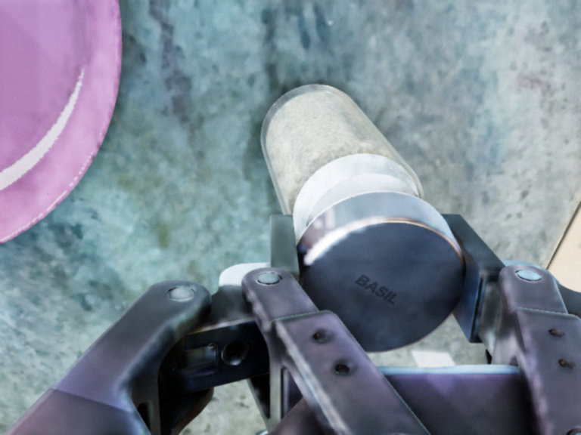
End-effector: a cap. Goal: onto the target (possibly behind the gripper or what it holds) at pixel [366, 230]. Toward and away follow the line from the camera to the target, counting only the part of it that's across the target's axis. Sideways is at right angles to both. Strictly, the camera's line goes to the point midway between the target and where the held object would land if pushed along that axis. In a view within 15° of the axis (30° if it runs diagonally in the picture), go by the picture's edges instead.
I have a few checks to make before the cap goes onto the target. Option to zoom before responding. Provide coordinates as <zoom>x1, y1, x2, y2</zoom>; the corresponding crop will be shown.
<zoom>230, 40, 530, 340</zoom>
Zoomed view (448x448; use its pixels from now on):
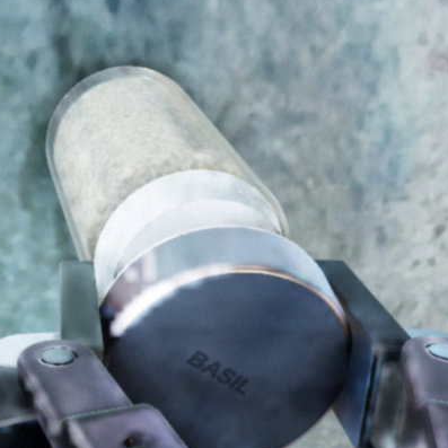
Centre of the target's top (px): (203, 284)
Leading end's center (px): (212, 329)
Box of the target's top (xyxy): [104, 194, 298, 365]
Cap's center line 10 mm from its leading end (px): (225, 361)
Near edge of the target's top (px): (162, 206)
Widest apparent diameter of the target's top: 200 px
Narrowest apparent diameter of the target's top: 163 px
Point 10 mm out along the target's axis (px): (217, 311)
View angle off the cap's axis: 38°
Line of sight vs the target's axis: 35°
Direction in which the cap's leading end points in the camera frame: [-0.09, -0.51, 0.85]
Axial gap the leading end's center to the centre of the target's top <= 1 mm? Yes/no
No
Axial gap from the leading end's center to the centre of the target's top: 14.6 mm
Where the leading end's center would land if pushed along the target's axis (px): (192, 288)
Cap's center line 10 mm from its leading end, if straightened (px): (229, 360)
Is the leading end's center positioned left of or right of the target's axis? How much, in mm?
Left, 2.3 mm
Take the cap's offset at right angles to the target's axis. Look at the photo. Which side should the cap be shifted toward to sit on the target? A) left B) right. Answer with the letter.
B
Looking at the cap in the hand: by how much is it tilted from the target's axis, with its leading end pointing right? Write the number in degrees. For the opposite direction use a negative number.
4
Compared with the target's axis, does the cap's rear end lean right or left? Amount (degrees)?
Left, 4°
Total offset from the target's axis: 2.4 mm
